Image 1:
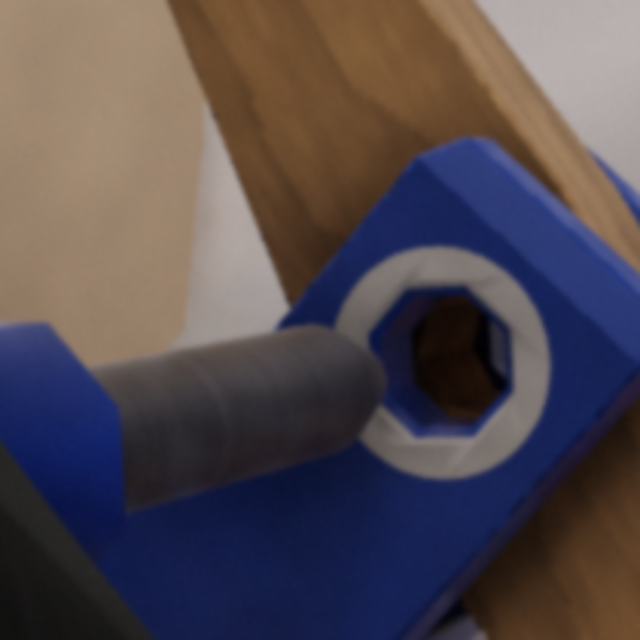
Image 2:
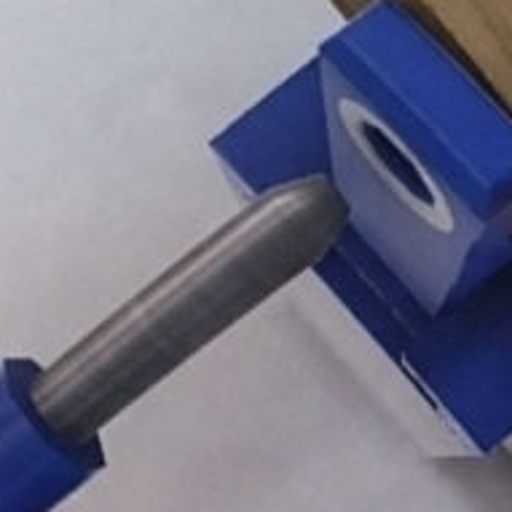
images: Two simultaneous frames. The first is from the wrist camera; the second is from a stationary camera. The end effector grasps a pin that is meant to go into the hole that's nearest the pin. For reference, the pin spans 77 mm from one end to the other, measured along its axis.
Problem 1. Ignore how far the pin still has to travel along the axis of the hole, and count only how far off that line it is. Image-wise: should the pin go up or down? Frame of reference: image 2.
Down
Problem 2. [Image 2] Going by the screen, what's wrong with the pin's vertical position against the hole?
It's high
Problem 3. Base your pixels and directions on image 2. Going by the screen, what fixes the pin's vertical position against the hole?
Bring it lower
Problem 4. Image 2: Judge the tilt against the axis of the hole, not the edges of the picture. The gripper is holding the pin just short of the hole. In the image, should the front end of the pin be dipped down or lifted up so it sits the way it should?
up
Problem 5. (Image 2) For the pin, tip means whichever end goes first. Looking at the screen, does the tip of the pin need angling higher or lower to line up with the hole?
Higher
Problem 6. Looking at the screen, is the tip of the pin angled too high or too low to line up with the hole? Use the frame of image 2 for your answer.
Too low
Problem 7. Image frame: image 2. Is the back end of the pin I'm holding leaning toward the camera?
No.
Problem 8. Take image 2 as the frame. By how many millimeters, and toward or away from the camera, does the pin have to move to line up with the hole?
3.5 mm toward the camera.
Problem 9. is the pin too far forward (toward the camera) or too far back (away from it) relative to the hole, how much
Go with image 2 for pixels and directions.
too far back, 3.5 mm
